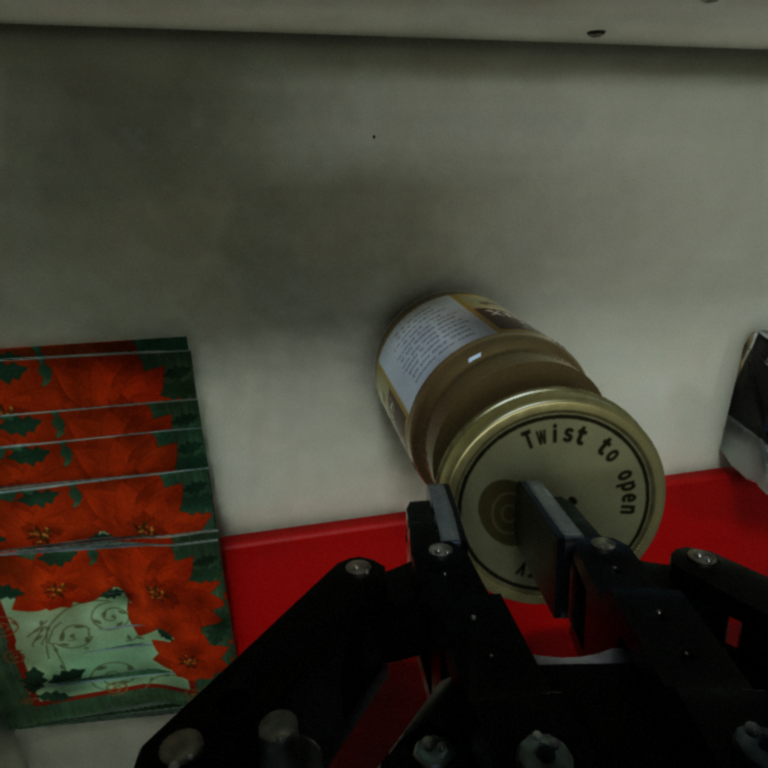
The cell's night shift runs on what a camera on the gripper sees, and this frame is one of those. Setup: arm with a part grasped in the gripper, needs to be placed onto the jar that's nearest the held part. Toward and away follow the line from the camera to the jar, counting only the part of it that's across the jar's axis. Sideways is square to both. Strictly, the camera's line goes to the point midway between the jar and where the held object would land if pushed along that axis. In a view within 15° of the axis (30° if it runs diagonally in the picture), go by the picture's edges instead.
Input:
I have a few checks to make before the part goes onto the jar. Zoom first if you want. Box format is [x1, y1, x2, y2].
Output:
[290, 270, 700, 680]
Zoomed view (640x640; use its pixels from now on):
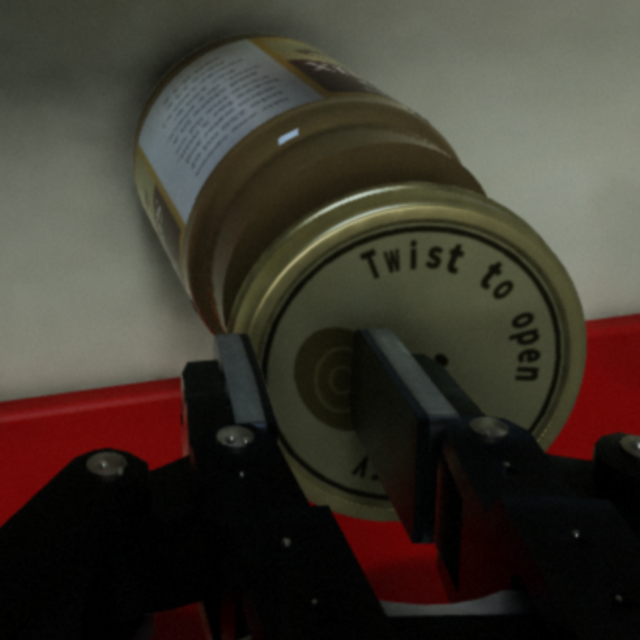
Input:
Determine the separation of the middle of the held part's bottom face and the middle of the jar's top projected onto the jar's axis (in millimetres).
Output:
18.0 mm
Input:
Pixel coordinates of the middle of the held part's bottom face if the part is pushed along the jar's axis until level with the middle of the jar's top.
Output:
[359, 304]
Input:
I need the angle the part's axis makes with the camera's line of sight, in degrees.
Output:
31.9 degrees
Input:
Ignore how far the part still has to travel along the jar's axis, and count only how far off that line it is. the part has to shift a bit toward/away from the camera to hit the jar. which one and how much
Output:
toward, 4.9 mm
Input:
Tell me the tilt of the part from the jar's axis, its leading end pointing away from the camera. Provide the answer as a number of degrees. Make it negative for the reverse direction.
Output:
13.8
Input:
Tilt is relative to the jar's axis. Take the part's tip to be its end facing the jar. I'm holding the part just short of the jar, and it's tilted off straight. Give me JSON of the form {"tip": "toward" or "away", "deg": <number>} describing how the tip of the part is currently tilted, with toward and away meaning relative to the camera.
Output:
{"tip": "away", "deg": 13.8}
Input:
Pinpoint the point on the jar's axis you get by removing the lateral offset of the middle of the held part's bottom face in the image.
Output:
[402, 324]
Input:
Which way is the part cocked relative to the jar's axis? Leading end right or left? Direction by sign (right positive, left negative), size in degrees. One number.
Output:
1.9
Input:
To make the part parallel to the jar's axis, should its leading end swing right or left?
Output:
Left
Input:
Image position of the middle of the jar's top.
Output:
[363, 279]
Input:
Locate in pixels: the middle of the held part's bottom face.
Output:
[397, 350]
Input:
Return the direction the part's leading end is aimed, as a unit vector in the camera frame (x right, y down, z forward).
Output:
[-0.04, -0.25, 0.97]
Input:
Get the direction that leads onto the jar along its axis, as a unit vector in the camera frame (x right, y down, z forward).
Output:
[-0.22, -0.40, 0.89]
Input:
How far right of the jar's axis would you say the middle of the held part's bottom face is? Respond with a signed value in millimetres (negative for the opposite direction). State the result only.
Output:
-4.3
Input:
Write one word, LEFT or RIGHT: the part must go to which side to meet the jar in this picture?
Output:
RIGHT
